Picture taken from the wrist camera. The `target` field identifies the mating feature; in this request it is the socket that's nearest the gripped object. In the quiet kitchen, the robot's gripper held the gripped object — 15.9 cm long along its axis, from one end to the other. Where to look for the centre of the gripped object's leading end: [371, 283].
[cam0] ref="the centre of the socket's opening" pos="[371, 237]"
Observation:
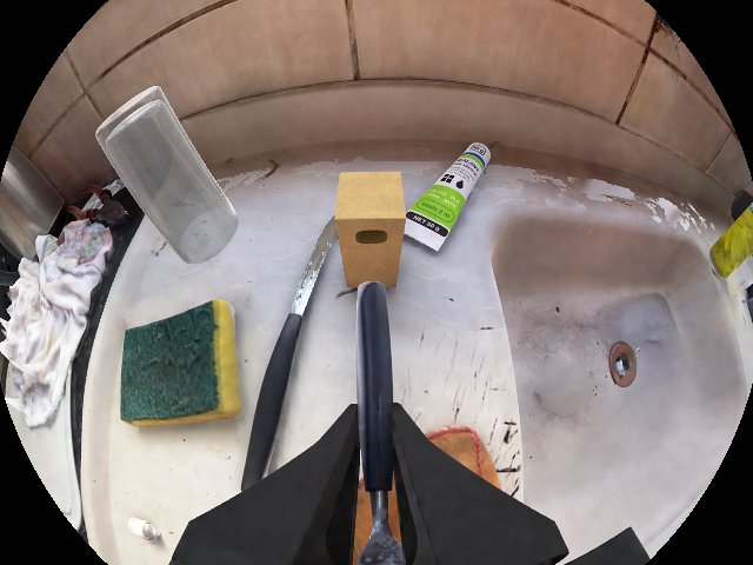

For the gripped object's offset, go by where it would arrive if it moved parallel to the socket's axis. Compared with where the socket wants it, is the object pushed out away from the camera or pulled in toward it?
Pushed out

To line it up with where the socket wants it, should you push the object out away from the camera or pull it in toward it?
Pull in

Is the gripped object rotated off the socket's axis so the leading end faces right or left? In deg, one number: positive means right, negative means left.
-1

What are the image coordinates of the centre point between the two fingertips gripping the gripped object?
[375, 415]

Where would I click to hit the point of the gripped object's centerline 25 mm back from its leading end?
[372, 336]

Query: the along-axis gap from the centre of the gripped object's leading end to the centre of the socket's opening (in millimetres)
25.0 mm

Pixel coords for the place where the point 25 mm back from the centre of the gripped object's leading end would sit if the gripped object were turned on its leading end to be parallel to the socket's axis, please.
[372, 336]

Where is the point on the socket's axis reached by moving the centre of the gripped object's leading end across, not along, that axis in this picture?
[371, 281]

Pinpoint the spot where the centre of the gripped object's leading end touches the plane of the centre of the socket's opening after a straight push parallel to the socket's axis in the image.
[370, 239]
